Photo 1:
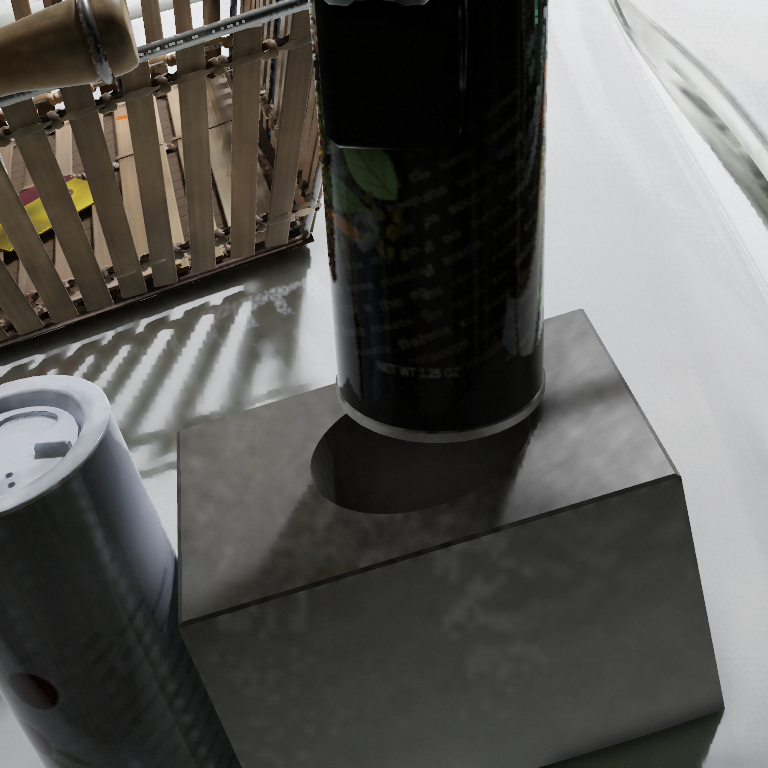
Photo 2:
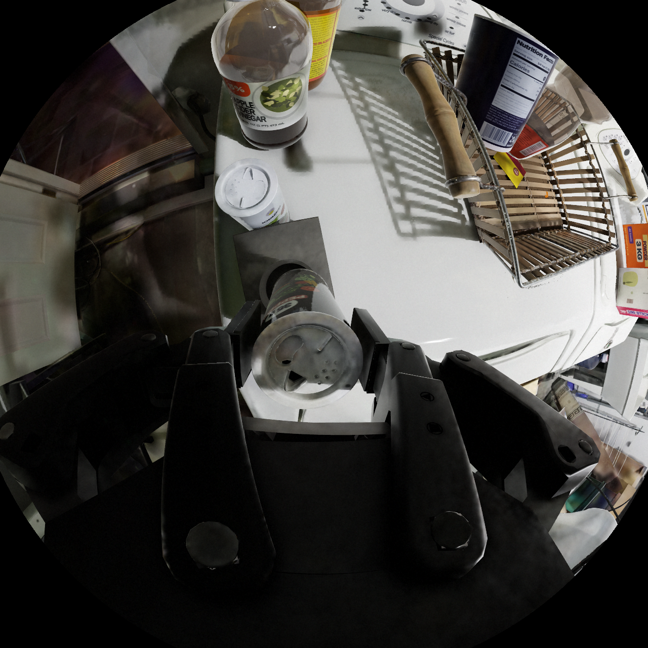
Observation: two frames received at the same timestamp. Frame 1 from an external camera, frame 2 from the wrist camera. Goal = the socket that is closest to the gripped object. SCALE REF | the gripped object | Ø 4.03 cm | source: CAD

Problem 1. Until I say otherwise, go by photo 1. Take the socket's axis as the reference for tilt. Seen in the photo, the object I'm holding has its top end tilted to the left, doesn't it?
No
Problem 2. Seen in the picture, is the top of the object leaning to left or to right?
right
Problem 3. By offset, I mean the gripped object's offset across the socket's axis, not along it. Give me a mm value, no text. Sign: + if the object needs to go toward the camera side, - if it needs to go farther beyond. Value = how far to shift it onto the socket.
7.3
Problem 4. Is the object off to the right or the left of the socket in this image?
The right
